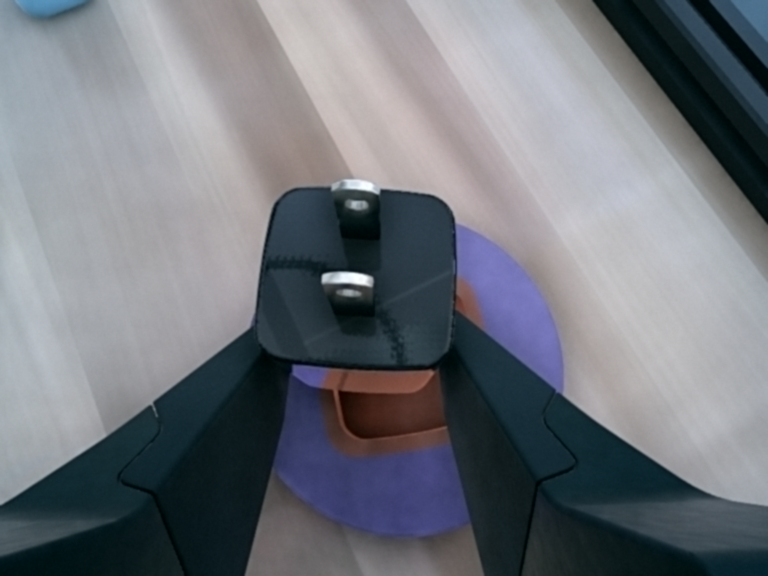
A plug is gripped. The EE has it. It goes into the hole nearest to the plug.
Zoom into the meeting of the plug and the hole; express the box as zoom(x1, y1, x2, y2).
zoom(270, 170, 630, 530)
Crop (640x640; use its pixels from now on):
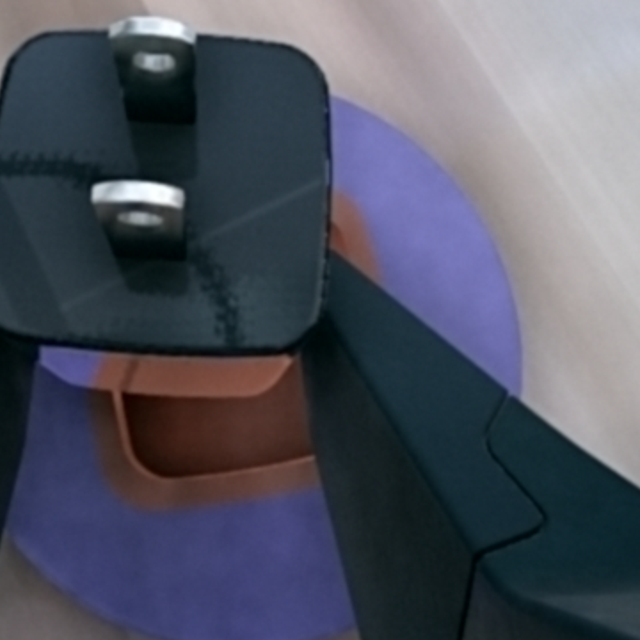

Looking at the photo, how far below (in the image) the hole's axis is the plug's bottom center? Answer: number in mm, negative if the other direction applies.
-7.4

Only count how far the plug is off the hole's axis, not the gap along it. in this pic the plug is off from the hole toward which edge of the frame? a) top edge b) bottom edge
a

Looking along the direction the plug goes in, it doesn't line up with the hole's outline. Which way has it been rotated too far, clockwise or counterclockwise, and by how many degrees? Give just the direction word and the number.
clockwise 13

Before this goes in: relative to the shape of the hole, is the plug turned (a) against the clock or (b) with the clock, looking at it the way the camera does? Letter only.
b

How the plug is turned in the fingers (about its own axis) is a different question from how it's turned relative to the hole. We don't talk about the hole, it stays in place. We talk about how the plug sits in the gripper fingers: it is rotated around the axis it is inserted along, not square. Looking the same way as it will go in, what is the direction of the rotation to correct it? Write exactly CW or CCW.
CCW

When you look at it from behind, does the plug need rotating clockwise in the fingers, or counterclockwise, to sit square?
counterclockwise

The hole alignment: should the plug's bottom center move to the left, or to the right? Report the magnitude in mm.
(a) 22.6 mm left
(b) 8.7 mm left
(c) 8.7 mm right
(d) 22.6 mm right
c

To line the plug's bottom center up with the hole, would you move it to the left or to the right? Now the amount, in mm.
right, 8.7 mm

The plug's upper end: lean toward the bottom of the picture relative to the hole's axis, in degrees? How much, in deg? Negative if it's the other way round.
-1

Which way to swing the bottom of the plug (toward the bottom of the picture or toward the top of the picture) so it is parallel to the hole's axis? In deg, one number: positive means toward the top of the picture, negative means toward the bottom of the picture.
1
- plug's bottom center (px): (171, 276)
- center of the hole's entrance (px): (237, 338)
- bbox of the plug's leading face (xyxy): [37, 159, 295, 404]
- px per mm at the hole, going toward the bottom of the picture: 7.5
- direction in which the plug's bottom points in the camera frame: [0.00, 0.29, 0.96]

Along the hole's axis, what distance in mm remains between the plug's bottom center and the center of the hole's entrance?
Hard to tell when looking along the axis: probably 0 to 10 mm. A look from the side would help.
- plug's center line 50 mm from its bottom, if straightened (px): (150, 145)
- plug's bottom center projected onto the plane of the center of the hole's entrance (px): (172, 284)
